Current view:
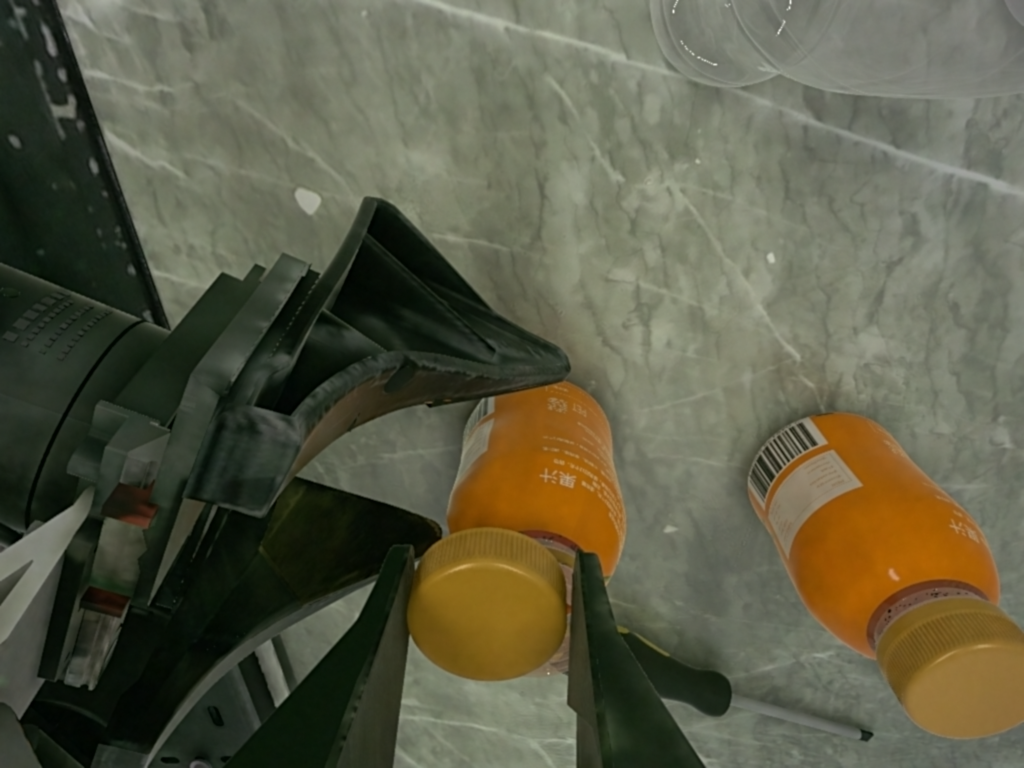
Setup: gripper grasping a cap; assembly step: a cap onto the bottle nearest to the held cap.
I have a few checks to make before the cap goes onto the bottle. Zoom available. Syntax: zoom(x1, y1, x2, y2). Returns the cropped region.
zoom(290, 330, 700, 740)
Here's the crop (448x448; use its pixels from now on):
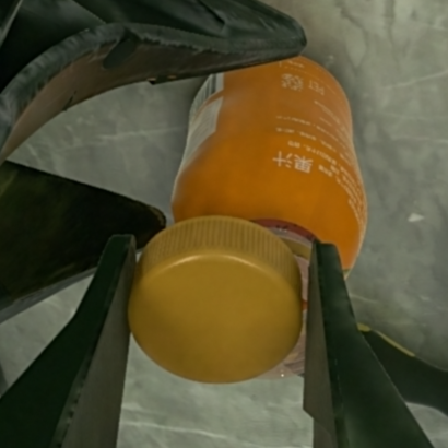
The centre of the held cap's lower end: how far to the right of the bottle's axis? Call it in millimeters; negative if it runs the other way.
-13
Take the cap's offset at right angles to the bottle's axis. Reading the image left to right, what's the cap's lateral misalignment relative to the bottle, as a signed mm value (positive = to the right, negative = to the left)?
-13 mm
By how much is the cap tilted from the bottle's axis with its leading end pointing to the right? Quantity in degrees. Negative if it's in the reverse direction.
-1
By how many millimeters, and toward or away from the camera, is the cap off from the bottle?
22 mm toward the camera.
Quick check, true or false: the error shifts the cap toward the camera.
True
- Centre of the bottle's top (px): (266, 334)
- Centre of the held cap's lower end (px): (218, 283)
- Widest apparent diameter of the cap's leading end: 167 px
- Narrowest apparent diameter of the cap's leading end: 129 px
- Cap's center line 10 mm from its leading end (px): (215, 314)
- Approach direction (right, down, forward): [0.05, -0.42, 0.90]
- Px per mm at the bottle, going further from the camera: 2.8
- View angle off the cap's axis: 42 degrees
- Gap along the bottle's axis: 6 mm
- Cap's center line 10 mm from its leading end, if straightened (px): (214, 315)
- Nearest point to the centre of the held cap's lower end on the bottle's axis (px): (266, 353)
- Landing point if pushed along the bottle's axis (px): (220, 265)
